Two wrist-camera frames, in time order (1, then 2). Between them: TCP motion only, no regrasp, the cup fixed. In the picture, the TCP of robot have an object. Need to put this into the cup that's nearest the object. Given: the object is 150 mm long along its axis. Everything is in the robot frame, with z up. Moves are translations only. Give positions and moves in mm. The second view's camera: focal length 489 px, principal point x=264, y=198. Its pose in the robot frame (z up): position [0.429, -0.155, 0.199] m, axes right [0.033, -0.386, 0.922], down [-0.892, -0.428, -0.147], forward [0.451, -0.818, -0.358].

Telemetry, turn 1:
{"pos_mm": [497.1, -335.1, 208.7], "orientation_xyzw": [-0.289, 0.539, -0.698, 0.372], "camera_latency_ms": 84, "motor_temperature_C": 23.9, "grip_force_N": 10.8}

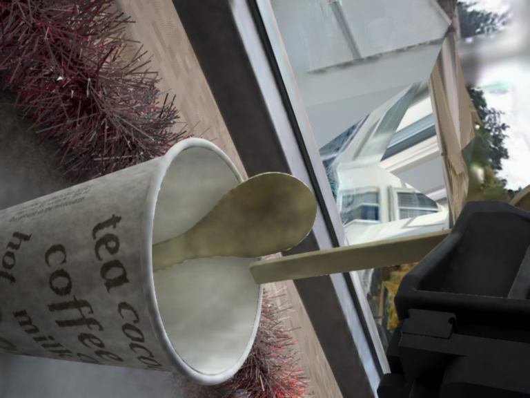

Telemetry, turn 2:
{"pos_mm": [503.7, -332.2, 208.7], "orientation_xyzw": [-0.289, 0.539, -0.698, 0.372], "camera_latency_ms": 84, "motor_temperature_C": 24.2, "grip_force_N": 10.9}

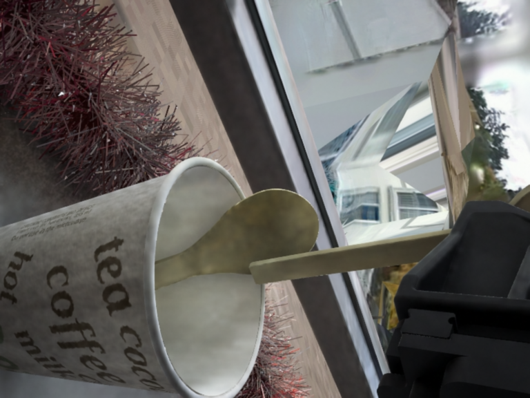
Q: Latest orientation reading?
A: [-0.289, 0.539, -0.698, 0.372]

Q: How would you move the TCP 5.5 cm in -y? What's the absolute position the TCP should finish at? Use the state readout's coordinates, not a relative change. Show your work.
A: Now at [503.7, -332.2, 208.7]
Move by [0.0, -55.0, 0.0]
x: 503.7 + 0.0 = 503.7
y: -332.2 - 55.0 = -387.2
z: 208.7 + 0.0 = 208.7
=> [503.7, -387.2, 208.7]
